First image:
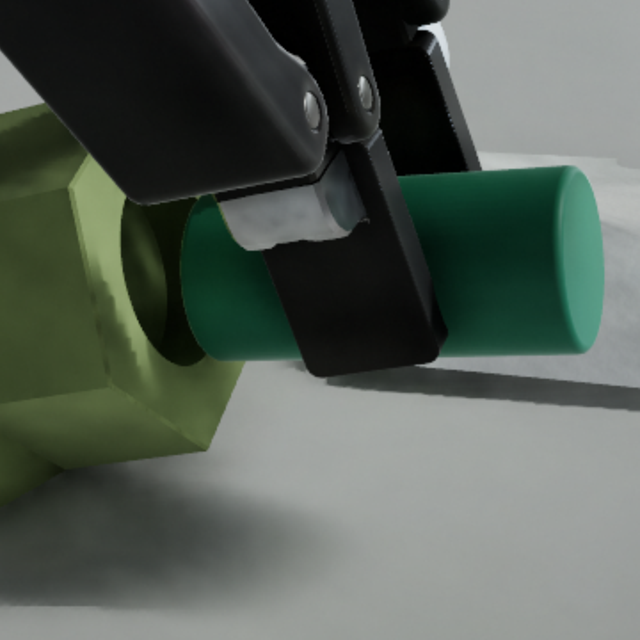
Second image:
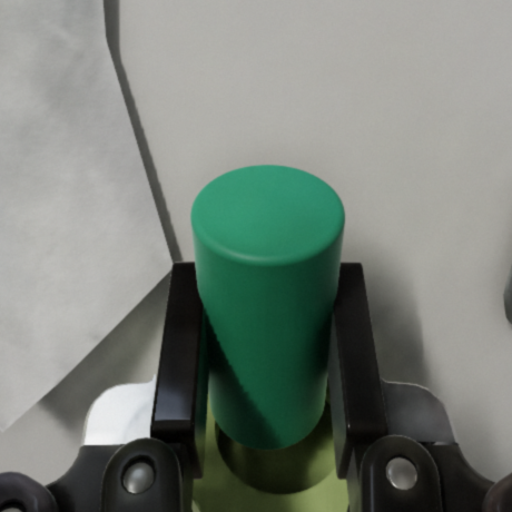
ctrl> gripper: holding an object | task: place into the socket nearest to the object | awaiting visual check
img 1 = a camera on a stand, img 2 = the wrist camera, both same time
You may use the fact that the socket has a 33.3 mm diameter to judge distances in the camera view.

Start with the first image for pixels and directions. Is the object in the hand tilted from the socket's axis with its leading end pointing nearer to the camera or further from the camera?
Nearer
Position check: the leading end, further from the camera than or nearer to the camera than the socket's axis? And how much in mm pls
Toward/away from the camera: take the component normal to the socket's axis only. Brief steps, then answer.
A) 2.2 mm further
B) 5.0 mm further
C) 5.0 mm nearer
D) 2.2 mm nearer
The first image: leading end at x=214, y=274, socket at x=172, y=266
The second image: leading end at x=267, y=396, socket at x=280, y=422
Let g be the gap along the axis, d the offset away from the first image's camera, and s the offset downward in the first image
s ≈ 2.7 mm
In the first image it looks 6.6 mm out along the axis: 0.88 g + 0.47 d = 6.6
In the second image it looks -3.5 mm across the axis (right is positive): -0.91 d + 0.4 s = -3.5
Solving: g = 4.8 mm, d = 5.0 mm
Answer: B
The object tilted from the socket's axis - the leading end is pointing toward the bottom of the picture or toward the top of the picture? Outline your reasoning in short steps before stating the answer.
Leading end at x=214, y=274
50 mm back along its center line: x=510, y=261
If it were straight, that would be at x=501, y=223
The difference has a component of 40.0 px toward the bottom of the picture
At about 6.53 px/mm, that's 40.0 / 6.53 = 6.1 mm
Its rear end leans asin(6.1 / 50) = 7° that way, so its leading end points toward the top of the picture
Answer: Up
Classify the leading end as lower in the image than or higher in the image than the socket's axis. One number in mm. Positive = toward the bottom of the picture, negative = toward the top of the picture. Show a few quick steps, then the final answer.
Leading end at x=214, y=274, socket at x=172, y=266
Gap along the axis ≈ 4.8 mm
Pushed straight in, it lands at x=189, y=279
Its miss has a component of 16.2 px toward the bottom of the picture
Scale that way ≈ 6.03 px/mm
Offset = 16.2 / 6.03 = 2.7 mm
Answer: 2.7
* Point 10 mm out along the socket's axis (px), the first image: x=226, y=256
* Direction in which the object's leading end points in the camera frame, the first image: [-0.90, 0.05, 0.44]
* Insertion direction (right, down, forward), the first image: [-0.86, 0.17, 0.48]
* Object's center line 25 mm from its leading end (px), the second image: x=267, y=332
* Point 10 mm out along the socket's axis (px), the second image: x=281, y=405
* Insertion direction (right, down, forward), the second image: [0.01, 0.71, 0.71]
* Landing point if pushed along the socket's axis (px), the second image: x=267, y=405
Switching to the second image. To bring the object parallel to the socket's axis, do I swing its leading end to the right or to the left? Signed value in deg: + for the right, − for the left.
1
